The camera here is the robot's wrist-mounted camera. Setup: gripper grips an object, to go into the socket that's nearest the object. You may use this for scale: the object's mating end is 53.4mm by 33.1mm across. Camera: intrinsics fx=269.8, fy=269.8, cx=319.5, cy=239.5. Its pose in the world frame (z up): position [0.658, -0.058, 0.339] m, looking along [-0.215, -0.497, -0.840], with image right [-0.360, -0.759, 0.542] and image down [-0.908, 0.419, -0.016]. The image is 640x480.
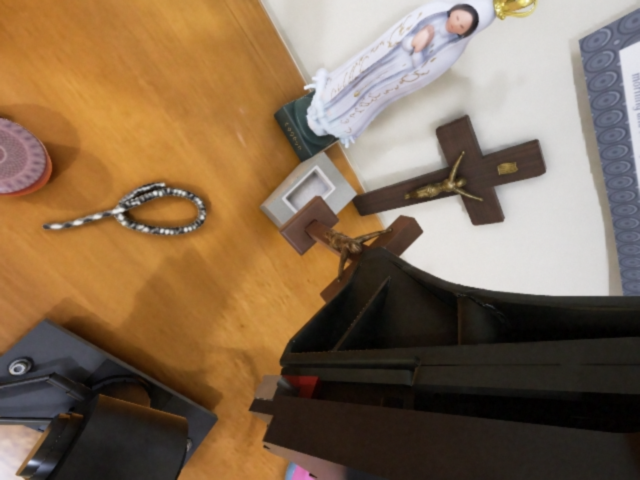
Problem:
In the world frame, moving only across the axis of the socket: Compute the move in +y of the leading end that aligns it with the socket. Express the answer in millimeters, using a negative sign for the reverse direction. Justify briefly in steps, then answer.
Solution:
Move right ≈ 25.3 mm, along [-0.35, -0.90, 0.27]
Move down in the image ≈ -28.5 mm, along [-0.93, 0.31, -0.19]
y: 25.3 × -0.9 + -28.5 × 0.31 = -31.6 mm
=> -31.6

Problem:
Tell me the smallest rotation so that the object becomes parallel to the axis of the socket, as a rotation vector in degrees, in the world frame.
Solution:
[-1, -1, 0]

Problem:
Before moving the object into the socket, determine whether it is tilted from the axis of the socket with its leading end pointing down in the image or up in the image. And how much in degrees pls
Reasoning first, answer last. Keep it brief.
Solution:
Leading end at [307, 224]
50 mm back along its center line: [322, 232]
If it were straight, that would be at [322, 232]
The difference has a component of 0.9 px up in the image
At about 1.17 px/mm, that's 0.9 / 1.17 = 0.8 mm
Its tail end leans asin(0.8 / 50) = 1° that way, so its leading end points down in the image
=> Down, 1°

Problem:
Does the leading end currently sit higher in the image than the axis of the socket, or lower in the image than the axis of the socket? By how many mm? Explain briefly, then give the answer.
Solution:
Leading end at [307, 224], socket at [309, 193]
Gap along the axis ≈ 81.5 mm
Pushed straight in, it lands at [290, 215]
Its miss has a component of 22.0 px down in the image
Scale that way ≈ 0.77 px/mm
Offset = 22.0 / 0.77 = 28.6 mm
=> Lower, 28.6 mm

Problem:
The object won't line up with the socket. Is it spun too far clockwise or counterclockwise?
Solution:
It's spun 2° too far clockwise.

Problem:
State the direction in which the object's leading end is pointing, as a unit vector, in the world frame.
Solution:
[0.07, -0.31, -0.95]

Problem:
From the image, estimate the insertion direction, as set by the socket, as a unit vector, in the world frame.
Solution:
[0.08, -0.31, -0.95]

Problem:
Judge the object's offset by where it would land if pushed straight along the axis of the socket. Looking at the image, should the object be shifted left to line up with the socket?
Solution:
No

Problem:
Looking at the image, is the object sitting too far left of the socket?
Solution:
Yes
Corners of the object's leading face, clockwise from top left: [276, 230], [316, 194], [335, 219], [298, 253]
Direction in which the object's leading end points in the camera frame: [-0.31, -0.18, 0.93]
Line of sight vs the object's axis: 17°
